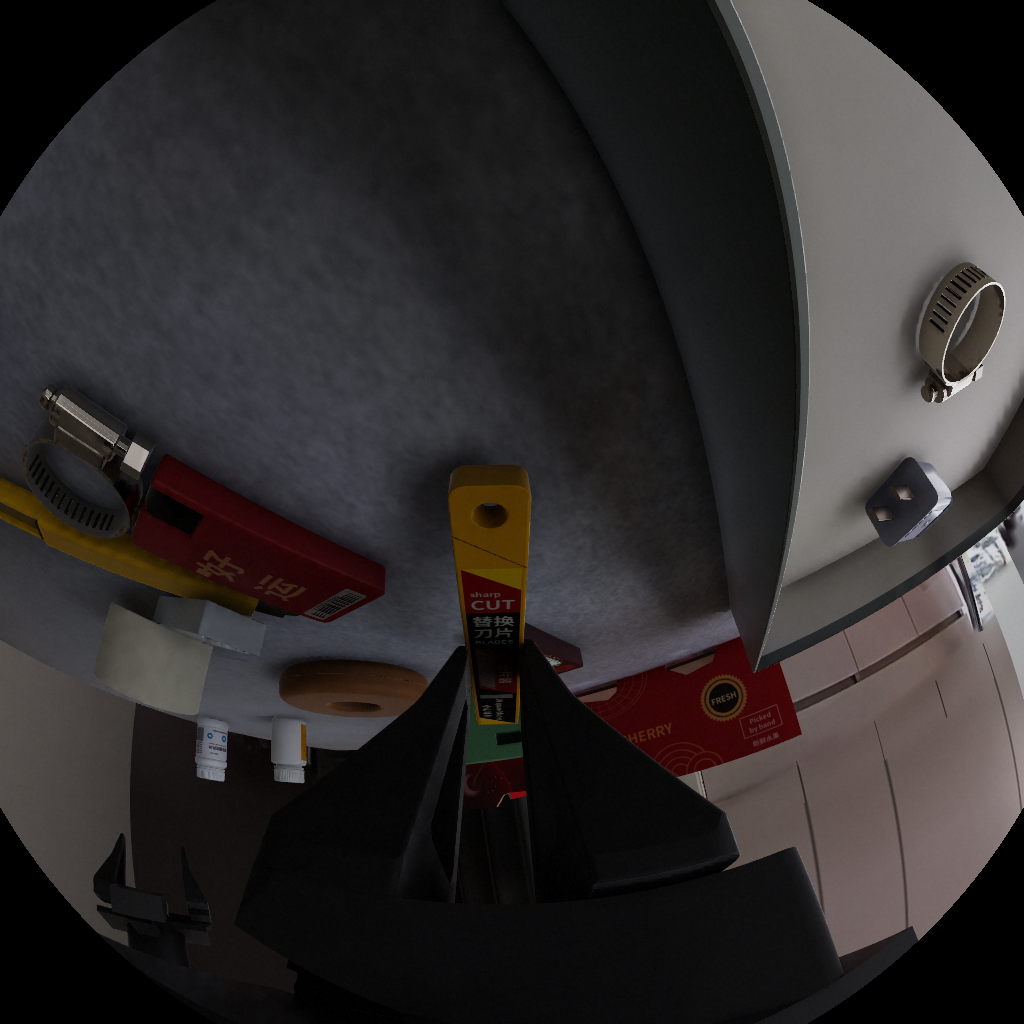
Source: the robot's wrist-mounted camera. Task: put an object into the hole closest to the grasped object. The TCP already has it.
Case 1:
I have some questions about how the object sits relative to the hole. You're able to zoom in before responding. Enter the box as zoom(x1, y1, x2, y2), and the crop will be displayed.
zoom(400, 590, 560, 750)
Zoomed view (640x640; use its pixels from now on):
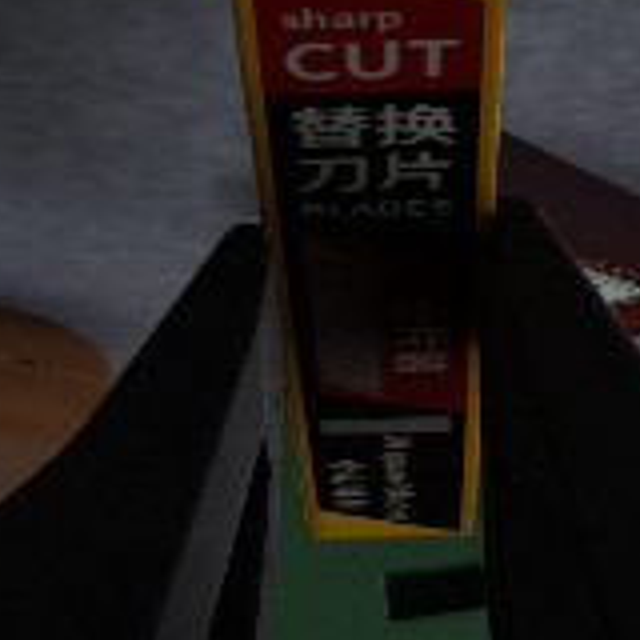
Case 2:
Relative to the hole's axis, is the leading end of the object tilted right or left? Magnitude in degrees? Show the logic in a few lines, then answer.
Leading end at (390, 505)
50 mm back along its center line: (378, 222)
If it were straight, that would be at (342, 404)
The difference has a component of 30.0 px right
At about 15.0 px/mm, that's 30.0 / 15.0 = 2.0 mm
Its tail end leans asin(2.0 / 50) = 2° that way, so its leading end points left
Answer: 2 deg left
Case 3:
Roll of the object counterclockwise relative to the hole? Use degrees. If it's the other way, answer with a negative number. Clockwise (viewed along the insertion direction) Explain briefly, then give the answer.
Across its leading end, its midline runs from (309, 506) to (471, 502)
Matched to the hole, that would run from (309, 514) to (470, 494)
So it's rolled about 6° clockwise
Answer: -6
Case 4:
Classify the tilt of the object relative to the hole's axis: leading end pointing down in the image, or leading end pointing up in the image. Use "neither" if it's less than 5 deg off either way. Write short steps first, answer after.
Leading end at (390, 505)
50 mm back along its center line: (378, 222)
If it were straight, that would be at (342, 404)
The difference has a component of 188.6 px up in the image
At about 14.23 px/mm, that's 188.6 / 14.23 = 13.3 mm
Its tail end leans asin(13.3 / 50) = 15° that way, so its leading end points down in the image
Answer: Down
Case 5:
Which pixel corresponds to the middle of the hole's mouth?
(434, 590)
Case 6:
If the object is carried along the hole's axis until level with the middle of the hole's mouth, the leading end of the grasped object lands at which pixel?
(434, 594)
